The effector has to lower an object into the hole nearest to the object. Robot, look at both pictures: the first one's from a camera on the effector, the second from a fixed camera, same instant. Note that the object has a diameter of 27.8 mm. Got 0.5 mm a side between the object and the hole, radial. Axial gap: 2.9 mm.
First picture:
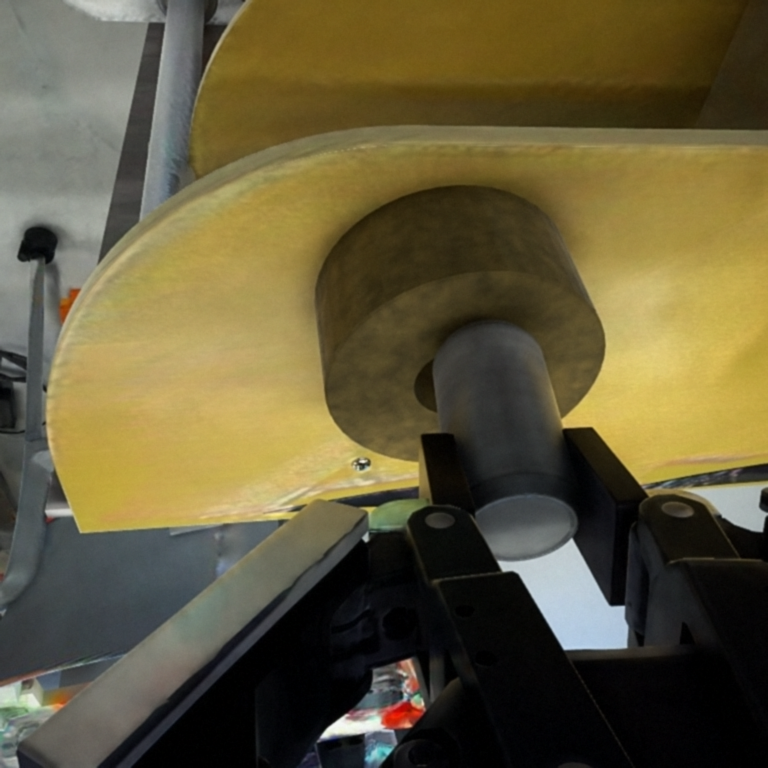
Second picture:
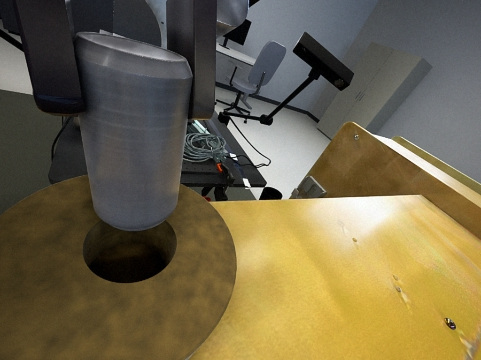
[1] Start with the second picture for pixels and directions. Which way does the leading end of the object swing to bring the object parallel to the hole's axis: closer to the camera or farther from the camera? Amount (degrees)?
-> farther, 4°
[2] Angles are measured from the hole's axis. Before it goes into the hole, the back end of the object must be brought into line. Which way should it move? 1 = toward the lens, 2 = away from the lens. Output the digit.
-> 1
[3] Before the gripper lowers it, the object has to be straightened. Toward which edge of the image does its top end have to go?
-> Right
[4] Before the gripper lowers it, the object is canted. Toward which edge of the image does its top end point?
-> Left
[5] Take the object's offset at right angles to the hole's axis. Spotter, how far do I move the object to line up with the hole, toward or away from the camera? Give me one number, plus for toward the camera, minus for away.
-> +13.3 mm
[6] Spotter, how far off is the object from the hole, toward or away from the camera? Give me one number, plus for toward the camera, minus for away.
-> -13.3 mm
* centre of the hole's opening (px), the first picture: (466, 381)
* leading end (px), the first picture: (485, 355)
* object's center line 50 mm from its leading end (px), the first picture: (517, 514)
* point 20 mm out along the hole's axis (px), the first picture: (482, 440)
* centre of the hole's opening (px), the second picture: (134, 241)
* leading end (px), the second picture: (138, 207)
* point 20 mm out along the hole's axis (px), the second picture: (141, 201)
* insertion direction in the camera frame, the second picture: [-0.38, 0.75, 0.55]
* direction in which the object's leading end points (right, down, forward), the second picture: [-0.26, 0.80, 0.54]
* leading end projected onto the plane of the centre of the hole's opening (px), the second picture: (137, 212)
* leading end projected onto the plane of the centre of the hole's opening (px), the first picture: (482, 347)
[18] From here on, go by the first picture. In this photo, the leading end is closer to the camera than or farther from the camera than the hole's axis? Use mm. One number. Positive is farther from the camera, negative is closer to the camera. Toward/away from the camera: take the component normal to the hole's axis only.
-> -11.5
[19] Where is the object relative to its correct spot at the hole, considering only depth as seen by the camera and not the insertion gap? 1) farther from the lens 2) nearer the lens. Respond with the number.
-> 2
